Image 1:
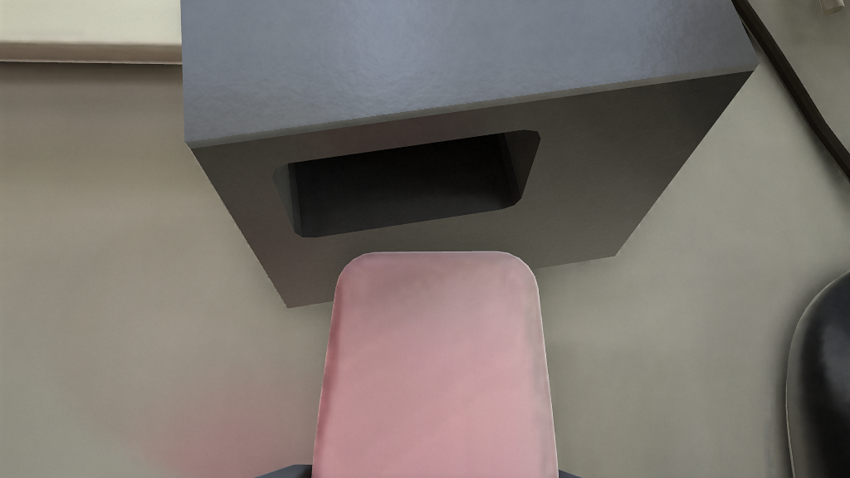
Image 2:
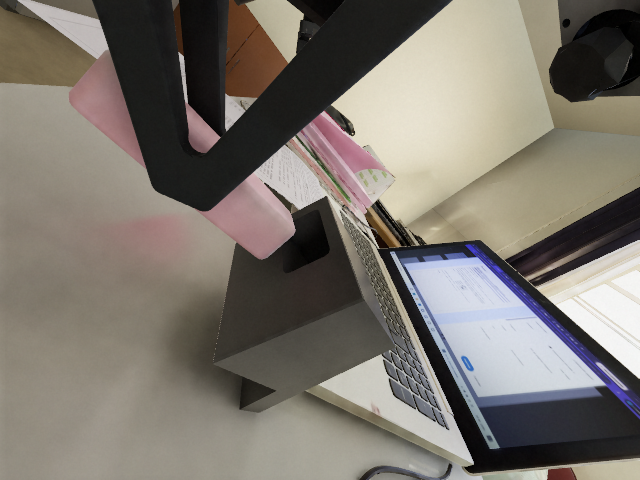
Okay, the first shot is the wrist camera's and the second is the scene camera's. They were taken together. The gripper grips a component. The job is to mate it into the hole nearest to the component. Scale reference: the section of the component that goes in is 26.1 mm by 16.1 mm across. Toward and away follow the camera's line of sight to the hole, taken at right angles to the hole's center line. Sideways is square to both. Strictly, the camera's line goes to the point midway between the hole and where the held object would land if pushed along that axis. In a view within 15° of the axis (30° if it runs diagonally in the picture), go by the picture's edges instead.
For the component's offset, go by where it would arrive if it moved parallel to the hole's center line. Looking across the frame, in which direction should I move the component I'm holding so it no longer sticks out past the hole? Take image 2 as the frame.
To the right.
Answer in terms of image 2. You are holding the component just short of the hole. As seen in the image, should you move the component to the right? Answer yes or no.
Yes
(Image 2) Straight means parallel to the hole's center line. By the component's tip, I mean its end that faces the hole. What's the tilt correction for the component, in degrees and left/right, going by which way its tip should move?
7° left
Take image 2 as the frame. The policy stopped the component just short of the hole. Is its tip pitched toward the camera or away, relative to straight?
Its tip is pitched toward the camera.
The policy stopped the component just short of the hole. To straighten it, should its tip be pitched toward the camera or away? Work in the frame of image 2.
Its tip should be pitched away from the camera.
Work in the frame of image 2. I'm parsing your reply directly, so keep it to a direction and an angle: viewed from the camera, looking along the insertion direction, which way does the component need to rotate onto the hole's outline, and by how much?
clockwise 11°
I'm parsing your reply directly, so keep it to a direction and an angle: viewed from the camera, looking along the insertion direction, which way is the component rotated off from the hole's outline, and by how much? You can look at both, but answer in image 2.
counterclockwise 11°
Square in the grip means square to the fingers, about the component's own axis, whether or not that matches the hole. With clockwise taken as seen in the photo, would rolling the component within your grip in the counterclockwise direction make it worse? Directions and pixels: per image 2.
Yes
